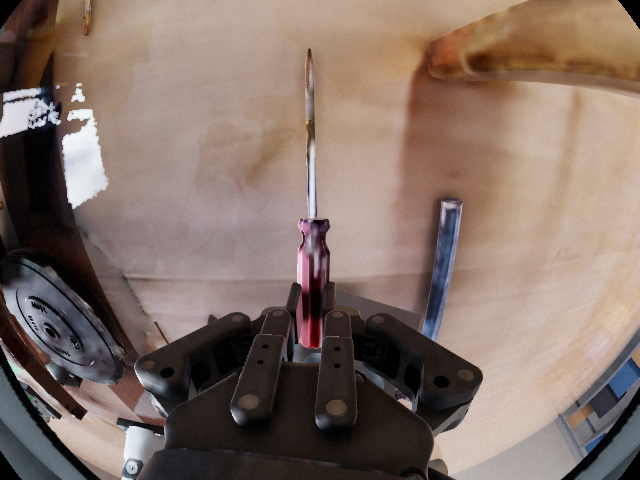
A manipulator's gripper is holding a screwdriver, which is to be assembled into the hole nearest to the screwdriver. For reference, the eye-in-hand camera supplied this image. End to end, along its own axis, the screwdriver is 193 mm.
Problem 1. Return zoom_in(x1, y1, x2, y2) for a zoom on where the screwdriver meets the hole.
zoom_in(240, 250, 430, 440)
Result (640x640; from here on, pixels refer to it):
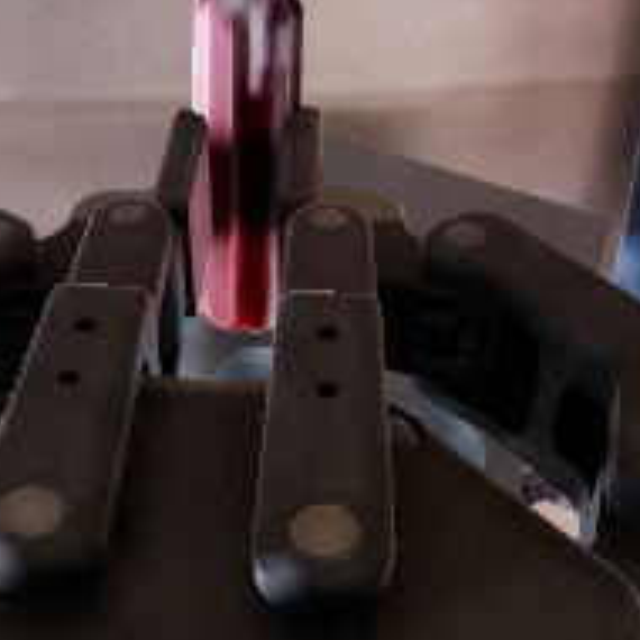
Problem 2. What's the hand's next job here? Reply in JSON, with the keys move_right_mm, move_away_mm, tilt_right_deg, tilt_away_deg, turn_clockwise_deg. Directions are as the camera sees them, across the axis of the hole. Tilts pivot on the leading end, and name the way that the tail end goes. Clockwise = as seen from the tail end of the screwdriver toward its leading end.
{"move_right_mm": 3.0, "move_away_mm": -8.9, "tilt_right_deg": -3, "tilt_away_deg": -19, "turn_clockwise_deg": 0}
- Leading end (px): [246, 314]
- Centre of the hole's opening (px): [265, 388]
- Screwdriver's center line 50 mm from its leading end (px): [245, 80]
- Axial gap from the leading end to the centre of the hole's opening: 14.4 mm
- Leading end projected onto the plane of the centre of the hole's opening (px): [249, 355]
